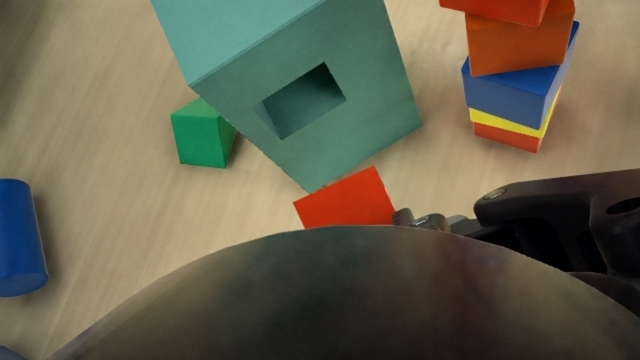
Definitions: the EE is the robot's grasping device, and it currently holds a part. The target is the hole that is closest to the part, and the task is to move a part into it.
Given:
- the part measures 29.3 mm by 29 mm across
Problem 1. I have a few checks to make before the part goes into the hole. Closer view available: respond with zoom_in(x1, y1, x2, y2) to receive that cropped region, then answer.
zoom_in(170, 0, 420, 250)
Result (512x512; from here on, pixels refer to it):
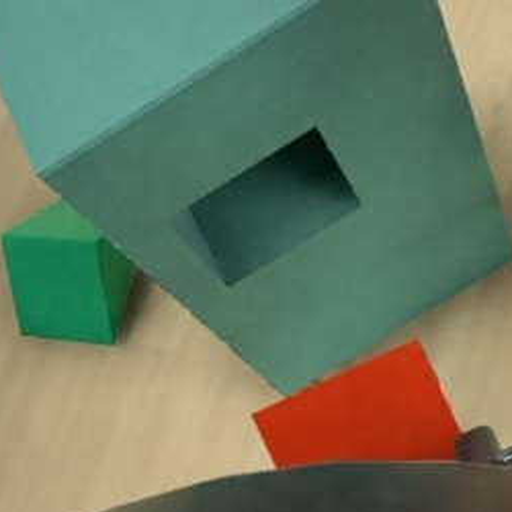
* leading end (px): (354, 403)
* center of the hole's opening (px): (269, 213)
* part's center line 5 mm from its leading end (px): (364, 429)
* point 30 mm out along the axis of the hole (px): (341, 343)
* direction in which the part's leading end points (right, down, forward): [-0.33, -0.85, 0.41]
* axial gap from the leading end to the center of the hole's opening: 39.0 mm
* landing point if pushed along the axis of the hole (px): (261, 232)
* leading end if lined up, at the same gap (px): (365, 386)
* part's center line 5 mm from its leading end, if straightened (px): (367, 427)

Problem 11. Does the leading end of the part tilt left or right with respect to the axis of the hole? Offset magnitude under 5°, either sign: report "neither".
right

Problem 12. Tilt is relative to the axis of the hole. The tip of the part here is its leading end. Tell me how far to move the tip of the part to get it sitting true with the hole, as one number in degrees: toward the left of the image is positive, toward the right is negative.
6°

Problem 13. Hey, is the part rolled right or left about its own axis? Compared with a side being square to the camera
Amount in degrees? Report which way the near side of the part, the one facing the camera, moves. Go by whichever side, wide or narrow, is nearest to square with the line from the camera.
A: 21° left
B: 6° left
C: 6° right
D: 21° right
B

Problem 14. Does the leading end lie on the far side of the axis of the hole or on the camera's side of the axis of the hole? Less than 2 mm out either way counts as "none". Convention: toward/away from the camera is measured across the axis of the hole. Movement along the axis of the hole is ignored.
far side

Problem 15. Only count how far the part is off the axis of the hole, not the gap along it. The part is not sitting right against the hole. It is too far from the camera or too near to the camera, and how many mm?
Too far from the camera, by 4.5 mm.
